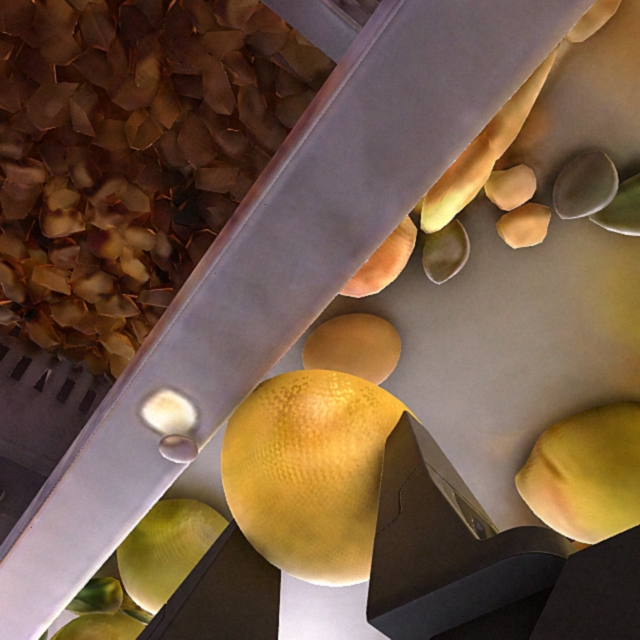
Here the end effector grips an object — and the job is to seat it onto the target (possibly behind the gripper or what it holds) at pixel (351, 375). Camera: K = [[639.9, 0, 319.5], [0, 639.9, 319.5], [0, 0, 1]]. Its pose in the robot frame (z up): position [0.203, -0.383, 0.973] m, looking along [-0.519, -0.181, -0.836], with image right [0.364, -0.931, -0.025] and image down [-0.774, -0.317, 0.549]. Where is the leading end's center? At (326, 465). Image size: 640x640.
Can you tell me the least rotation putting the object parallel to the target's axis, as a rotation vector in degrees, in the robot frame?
[7, -4, 0]
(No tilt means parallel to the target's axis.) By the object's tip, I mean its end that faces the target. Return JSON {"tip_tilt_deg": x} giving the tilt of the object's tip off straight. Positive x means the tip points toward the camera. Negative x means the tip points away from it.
{"tip_tilt_deg": -5.9}
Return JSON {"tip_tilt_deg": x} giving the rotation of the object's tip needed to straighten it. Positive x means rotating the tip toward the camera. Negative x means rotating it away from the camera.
{"tip_tilt_deg": 5.9}
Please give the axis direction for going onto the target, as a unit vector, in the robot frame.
[0.00, 0.00, -1.00]
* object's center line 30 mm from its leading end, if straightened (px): (324, 560)
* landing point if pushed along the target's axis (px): (328, 384)
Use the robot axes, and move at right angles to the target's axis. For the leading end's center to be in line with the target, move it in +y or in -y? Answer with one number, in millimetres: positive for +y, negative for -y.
-5.6
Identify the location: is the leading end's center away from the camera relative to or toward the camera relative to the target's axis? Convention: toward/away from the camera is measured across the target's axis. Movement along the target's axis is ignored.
away
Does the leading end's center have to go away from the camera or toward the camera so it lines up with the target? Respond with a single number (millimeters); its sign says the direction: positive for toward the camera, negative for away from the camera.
3.6
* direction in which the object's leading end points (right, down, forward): [0.11, -0.46, 0.88]
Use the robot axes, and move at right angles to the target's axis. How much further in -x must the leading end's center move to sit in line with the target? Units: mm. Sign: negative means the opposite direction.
-6.2
